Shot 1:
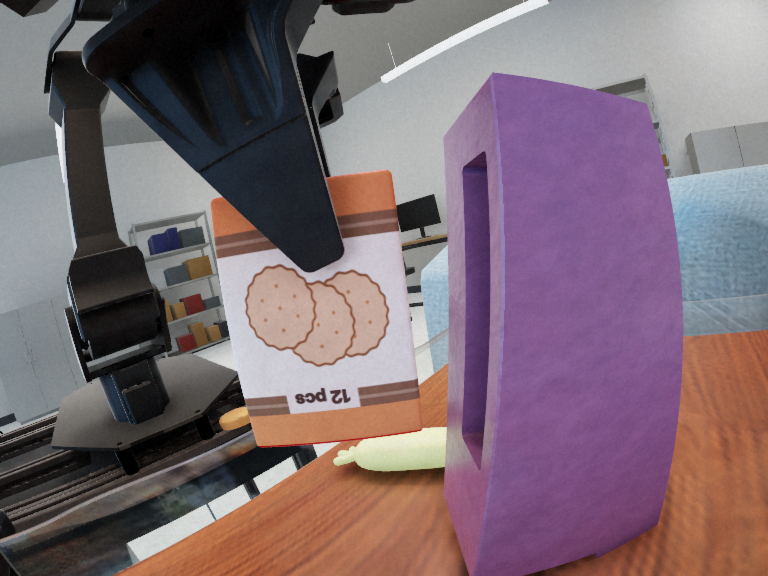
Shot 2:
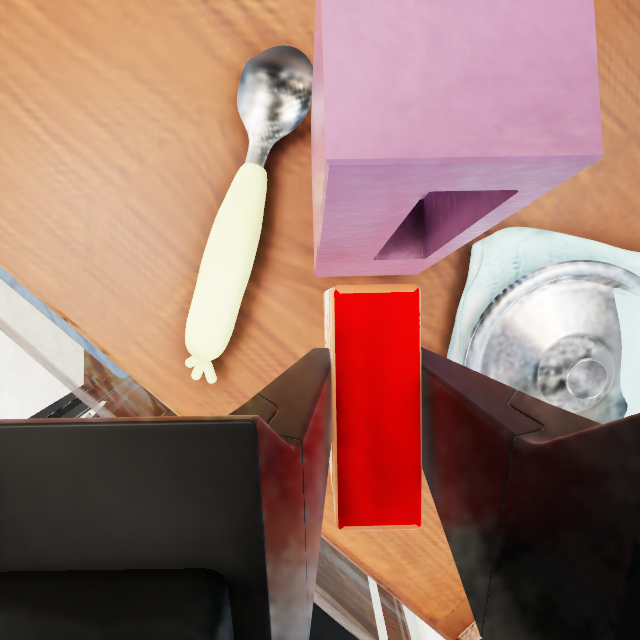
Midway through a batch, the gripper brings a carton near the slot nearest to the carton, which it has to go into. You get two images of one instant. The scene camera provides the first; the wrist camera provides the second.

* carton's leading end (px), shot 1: (406, 303)
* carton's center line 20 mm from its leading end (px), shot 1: (334, 313)
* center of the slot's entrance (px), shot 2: (425, 235)
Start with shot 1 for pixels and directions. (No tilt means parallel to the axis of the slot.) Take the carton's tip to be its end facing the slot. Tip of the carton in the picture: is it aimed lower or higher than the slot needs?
higher
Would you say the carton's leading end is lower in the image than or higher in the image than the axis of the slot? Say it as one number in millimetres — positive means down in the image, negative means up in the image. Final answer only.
-4.5
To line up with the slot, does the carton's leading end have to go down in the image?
yes
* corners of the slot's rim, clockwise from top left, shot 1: (462, 167), (485, 149), (480, 472), (461, 435)
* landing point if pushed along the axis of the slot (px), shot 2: (356, 235)
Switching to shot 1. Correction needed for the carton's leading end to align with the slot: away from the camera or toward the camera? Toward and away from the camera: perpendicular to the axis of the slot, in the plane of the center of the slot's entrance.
toward
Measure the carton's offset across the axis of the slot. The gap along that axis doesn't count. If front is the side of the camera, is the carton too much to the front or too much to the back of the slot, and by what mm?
Too much to the back, 18.5 mm.
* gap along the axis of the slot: 14.2 mm
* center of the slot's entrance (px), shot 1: (476, 317)
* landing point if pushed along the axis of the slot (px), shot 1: (456, 301)
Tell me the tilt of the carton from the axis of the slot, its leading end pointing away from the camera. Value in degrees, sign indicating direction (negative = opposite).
-1
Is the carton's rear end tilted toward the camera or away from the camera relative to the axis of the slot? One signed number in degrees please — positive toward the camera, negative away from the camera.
-1
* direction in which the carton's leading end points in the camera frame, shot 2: [-0.02, -1.00, -0.05]
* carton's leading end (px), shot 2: (358, 288)
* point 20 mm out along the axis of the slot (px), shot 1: (390, 322)
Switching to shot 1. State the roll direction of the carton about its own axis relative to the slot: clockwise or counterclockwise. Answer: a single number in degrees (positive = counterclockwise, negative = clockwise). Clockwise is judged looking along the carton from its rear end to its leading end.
1
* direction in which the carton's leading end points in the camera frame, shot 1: [0.99, -0.14, 0.03]
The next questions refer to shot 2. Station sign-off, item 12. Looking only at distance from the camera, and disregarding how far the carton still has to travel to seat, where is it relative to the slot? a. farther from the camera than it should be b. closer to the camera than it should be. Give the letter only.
b
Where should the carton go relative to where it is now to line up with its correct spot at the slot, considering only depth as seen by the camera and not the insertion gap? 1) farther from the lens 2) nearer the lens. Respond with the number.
1
